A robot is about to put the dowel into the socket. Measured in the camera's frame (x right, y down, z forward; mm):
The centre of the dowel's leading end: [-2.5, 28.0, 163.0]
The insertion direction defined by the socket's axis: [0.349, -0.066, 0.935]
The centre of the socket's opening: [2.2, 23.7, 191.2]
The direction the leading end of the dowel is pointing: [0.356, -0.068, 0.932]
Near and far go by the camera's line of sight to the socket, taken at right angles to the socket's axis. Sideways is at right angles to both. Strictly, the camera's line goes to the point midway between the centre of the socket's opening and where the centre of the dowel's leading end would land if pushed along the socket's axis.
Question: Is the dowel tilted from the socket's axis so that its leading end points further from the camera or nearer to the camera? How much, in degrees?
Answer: 0°

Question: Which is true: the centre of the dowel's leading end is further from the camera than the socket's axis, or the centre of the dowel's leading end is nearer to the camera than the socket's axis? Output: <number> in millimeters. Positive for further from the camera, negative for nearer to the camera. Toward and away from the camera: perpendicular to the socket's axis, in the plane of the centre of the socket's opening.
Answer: -3.6

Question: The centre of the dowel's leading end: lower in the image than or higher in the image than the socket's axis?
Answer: Lower
